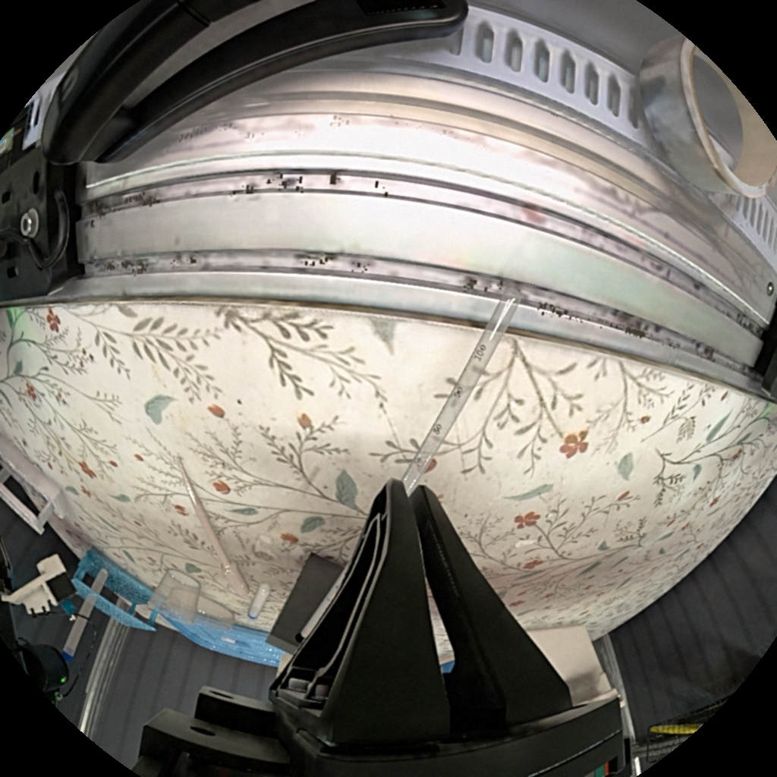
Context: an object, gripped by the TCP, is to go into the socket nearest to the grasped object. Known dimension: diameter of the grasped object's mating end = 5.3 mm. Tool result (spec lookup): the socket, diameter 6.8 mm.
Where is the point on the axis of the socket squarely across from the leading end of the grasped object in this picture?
(300, 638)
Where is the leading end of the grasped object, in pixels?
(304, 634)
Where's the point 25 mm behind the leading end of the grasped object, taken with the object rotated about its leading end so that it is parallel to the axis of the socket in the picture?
(314, 626)
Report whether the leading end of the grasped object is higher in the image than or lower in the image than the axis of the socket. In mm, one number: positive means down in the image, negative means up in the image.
-2.6
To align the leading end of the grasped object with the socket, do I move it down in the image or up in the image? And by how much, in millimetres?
2.6 mm down
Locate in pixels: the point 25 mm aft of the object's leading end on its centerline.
(315, 619)
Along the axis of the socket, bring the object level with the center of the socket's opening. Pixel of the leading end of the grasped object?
(304, 634)
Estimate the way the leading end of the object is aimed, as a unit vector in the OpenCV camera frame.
[-0.42, 0.85, 0.31]
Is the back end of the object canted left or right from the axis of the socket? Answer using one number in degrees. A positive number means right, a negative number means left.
1
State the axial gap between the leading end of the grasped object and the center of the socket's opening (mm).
0.2
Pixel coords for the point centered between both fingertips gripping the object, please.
(402, 493)
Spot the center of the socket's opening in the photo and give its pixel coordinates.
(300, 638)
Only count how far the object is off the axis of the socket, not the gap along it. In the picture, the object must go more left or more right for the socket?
More left
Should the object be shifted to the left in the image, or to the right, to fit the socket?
It should be shifted to the left.
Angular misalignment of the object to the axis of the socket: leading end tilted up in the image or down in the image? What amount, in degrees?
9° down
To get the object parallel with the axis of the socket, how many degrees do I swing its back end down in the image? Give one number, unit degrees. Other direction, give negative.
9
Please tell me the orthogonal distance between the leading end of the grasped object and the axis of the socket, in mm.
3.3
